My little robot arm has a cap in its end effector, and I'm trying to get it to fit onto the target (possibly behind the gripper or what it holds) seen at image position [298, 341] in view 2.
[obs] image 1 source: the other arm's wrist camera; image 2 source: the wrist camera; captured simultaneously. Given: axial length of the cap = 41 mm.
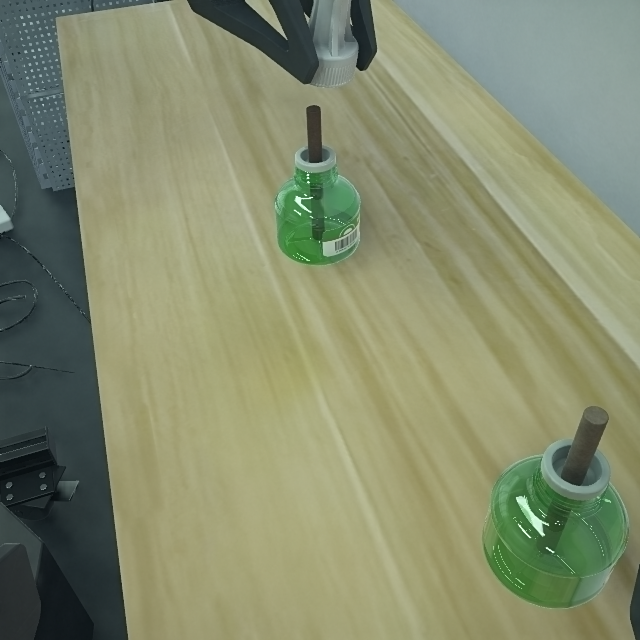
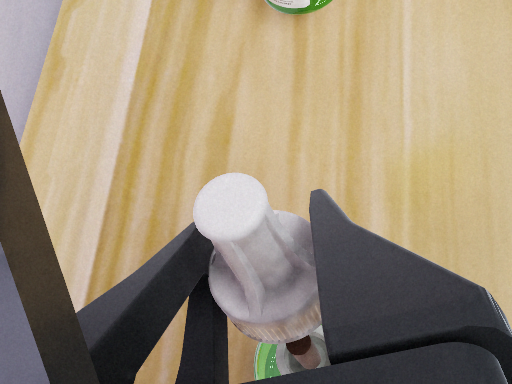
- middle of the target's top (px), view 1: (313, 108)
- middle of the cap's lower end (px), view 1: (322, 69)
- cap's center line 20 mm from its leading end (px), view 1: (328, 28)
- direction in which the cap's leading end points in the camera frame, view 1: [-0.12, 0.63, 0.77]
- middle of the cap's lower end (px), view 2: (279, 286)
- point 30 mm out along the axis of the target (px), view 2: (282, 321)
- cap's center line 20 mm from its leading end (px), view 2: (257, 250)
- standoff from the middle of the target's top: 23 mm
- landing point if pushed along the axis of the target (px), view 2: (292, 306)
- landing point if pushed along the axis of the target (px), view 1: (324, 116)
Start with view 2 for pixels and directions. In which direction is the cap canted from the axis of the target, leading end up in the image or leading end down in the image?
down
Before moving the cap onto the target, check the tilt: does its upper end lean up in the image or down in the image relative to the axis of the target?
up
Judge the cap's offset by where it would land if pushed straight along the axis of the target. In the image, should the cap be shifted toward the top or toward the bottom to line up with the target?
Toward the bottom
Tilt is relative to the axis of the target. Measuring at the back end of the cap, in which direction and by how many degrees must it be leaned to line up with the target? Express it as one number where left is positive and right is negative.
-6°
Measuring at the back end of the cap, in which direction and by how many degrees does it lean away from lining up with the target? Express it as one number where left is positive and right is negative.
+6°
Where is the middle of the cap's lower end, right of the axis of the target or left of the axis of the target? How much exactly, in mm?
1 mm left
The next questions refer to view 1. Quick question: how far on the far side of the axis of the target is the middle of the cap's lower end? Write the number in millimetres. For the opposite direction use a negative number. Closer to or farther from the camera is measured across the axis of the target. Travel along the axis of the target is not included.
-9
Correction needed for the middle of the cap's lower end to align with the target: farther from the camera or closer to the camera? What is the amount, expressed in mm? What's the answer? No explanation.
9 mm farther
